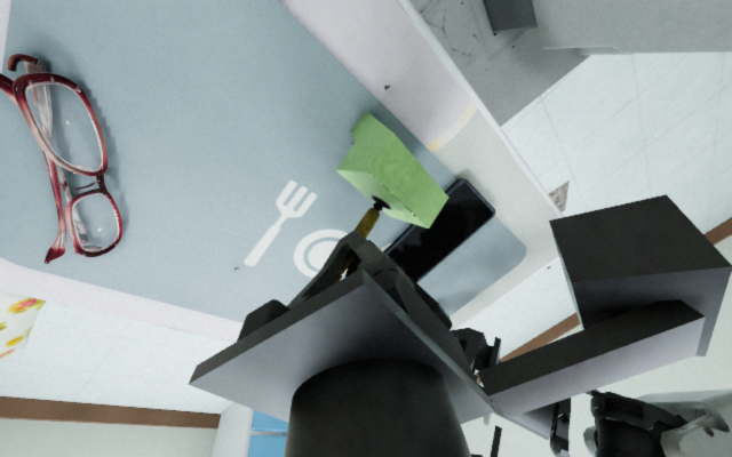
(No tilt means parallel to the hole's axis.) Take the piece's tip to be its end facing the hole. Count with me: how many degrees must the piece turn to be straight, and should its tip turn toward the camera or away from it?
21 degrees, toward the camera.

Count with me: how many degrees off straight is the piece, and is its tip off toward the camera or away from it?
21 degrees, away from the camera.

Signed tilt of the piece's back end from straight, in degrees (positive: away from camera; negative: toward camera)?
-21°
